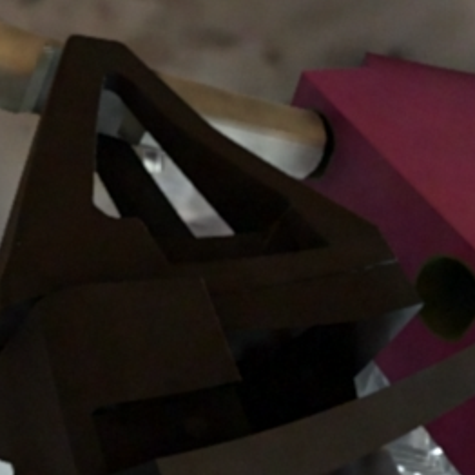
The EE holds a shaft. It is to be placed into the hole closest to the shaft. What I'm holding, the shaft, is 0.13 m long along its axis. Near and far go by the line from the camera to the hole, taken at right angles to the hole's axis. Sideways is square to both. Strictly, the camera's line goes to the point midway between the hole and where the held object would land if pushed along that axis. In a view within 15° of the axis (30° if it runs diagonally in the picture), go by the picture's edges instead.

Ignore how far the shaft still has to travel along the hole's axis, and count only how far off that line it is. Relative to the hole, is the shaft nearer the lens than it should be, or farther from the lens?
Nearer

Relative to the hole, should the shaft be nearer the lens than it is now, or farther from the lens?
Farther

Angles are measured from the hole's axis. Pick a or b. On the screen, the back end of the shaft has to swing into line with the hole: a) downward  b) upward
a

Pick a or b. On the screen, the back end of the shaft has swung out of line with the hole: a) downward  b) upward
b
